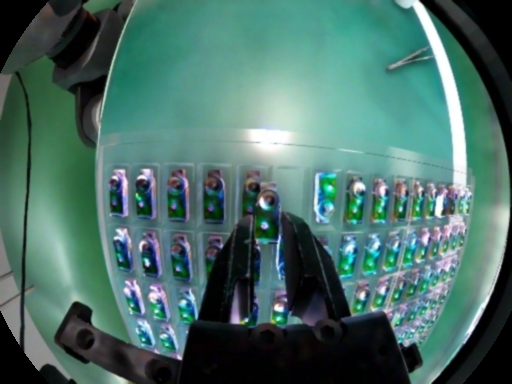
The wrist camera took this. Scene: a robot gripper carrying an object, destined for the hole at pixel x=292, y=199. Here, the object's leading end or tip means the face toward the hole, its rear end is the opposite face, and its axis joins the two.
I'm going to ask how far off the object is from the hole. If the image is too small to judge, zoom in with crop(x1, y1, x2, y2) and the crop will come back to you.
crop(190, 140, 340, 290)
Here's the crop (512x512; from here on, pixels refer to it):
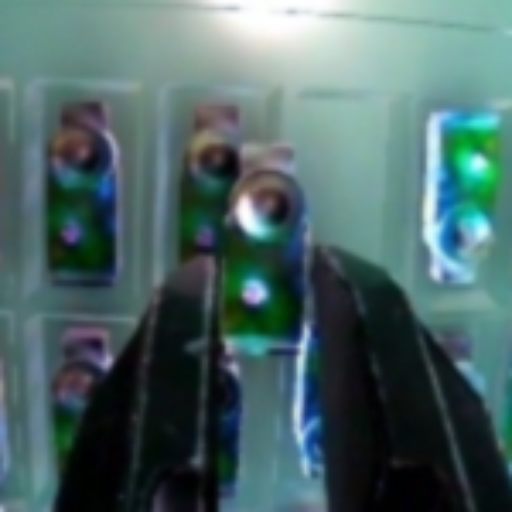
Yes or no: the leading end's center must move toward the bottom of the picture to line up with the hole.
No
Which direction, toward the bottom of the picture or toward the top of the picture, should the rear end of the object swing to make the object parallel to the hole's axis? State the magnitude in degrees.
Down, 4°
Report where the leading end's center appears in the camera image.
[263, 245]
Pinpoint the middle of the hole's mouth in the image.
[349, 202]
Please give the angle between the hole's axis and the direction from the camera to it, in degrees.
16°
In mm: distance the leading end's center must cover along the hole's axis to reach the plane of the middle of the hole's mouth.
8.7 mm
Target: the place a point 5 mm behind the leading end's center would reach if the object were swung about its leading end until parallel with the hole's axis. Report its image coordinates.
[267, 250]
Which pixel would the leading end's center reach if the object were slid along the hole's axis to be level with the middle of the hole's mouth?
[257, 235]
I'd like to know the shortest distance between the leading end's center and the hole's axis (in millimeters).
17.6 mm
